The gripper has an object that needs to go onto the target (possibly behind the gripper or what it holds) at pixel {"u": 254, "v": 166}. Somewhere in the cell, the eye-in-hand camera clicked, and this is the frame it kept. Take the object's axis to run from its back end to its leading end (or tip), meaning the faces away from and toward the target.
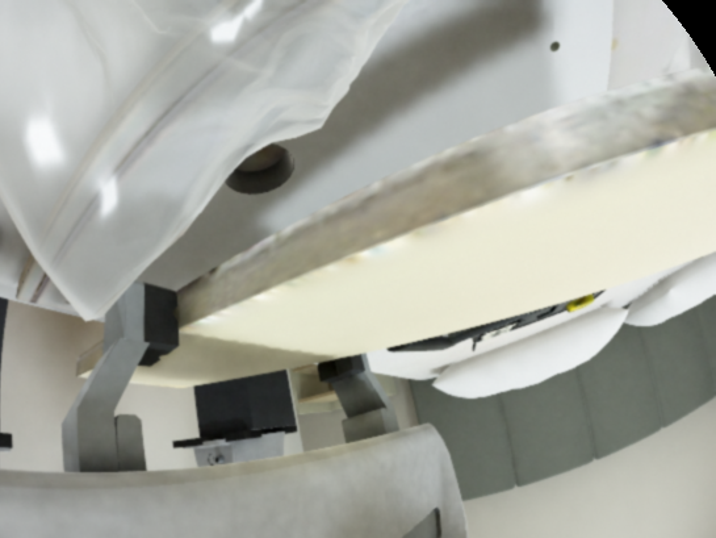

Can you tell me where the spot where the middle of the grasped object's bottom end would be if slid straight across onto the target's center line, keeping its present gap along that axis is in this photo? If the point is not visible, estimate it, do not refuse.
[277, 308]

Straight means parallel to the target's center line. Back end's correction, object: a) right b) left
a

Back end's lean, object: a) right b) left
b

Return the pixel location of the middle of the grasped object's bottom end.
[322, 298]

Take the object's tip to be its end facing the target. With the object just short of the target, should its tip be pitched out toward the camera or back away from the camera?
Back away from the camera

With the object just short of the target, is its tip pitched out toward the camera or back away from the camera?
Out toward the camera

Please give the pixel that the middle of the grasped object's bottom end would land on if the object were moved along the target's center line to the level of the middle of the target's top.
[288, 159]

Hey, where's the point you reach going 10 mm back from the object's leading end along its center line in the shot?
[325, 330]

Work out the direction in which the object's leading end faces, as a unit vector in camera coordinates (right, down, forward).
[-0.06, -0.95, 0.30]

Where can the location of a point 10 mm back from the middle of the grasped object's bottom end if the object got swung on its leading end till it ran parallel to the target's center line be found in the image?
[329, 329]
